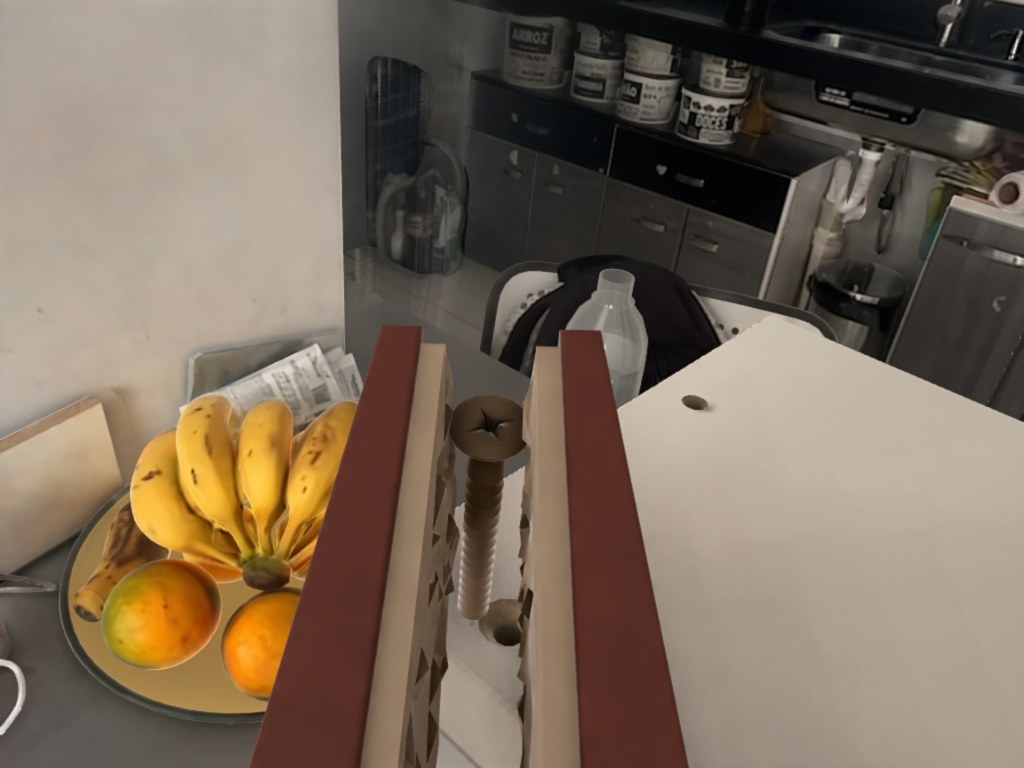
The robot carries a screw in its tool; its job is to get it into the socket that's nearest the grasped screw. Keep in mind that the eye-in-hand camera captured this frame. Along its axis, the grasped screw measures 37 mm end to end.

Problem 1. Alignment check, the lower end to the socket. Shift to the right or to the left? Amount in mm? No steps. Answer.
right, 4.5 mm

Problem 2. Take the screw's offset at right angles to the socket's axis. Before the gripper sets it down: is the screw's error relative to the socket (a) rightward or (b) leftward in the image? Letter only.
b

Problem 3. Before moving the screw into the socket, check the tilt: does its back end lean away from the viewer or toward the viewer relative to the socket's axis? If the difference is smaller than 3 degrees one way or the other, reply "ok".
toward

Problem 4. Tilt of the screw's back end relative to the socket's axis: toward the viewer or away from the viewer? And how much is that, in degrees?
toward, 13 degrees

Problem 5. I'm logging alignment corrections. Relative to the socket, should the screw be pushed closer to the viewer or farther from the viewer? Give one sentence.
It should be pushed farther from the viewer.

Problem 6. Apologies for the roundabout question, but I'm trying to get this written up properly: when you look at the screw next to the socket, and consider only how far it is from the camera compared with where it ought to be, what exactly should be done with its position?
Move it farther from the camera

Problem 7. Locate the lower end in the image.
[471, 626]

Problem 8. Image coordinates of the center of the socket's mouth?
[509, 622]

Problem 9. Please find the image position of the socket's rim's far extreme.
[511, 602]

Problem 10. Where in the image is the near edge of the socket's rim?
[507, 644]

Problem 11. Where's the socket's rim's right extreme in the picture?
[536, 626]

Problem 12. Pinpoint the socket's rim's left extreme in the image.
[482, 619]

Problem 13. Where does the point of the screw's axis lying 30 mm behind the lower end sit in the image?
[486, 471]

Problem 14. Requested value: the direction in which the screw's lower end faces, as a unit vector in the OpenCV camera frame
[-0.08, 0.69, 0.72]

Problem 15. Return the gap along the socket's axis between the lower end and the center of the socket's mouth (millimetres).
0.7 mm

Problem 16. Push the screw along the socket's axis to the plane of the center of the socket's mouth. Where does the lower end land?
[470, 630]

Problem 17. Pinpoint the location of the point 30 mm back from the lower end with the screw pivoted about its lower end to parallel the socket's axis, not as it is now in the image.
[491, 422]
